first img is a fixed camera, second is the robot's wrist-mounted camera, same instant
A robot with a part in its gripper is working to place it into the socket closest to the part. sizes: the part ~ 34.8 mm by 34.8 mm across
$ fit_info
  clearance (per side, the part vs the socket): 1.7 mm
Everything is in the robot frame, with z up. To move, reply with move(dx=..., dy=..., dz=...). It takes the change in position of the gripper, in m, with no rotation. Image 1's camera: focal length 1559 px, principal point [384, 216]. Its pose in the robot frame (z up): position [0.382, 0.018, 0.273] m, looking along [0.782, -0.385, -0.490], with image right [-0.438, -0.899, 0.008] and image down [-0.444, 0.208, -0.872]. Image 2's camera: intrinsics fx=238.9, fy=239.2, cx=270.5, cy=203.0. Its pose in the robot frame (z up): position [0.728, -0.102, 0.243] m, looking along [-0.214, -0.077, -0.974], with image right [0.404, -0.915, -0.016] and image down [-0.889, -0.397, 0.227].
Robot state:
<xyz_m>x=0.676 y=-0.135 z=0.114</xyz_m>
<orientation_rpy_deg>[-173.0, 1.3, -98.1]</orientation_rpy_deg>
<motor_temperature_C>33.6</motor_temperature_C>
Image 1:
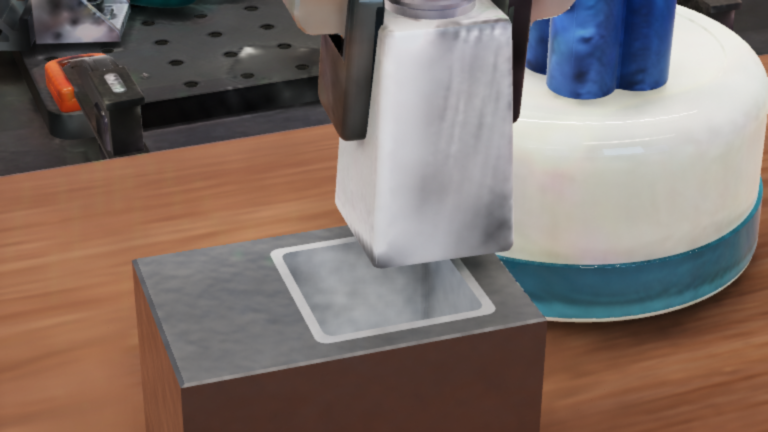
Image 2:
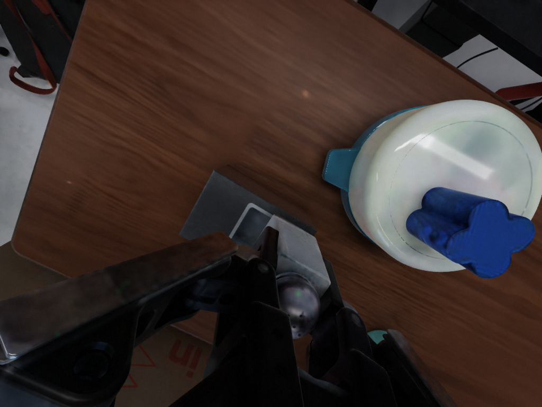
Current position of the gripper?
x=0.676 y=-0.135 z=0.114

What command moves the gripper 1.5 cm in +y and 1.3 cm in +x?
move(dx=0.013, dy=0.015, dz=0.000)

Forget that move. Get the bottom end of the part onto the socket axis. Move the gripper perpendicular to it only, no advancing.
move(dx=-0.006, dy=0.014, dz=0.000)

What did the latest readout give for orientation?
[-173.0, 1.3, -98.1]
